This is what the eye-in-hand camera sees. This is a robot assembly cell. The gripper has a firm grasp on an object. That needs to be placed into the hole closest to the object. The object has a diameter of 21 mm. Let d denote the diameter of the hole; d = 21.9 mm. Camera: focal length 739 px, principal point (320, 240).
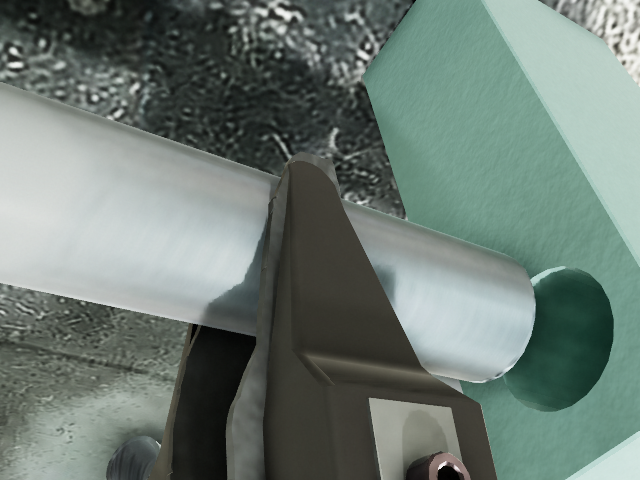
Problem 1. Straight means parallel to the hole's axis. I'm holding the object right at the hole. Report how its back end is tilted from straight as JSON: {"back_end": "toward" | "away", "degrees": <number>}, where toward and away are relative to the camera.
{"back_end": "toward", "degrees": 3}
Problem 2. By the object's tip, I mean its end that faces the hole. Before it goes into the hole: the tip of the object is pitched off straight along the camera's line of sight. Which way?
Away from the lens
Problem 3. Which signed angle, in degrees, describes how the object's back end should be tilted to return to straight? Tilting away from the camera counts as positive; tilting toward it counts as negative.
+3°
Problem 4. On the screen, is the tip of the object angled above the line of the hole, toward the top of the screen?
Yes
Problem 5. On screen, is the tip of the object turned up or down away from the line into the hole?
up
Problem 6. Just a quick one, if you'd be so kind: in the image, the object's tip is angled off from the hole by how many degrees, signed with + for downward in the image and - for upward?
-2°
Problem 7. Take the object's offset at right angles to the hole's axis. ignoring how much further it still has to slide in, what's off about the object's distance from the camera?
it's too far
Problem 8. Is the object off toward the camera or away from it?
away
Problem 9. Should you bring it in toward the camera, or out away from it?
In toward the camera
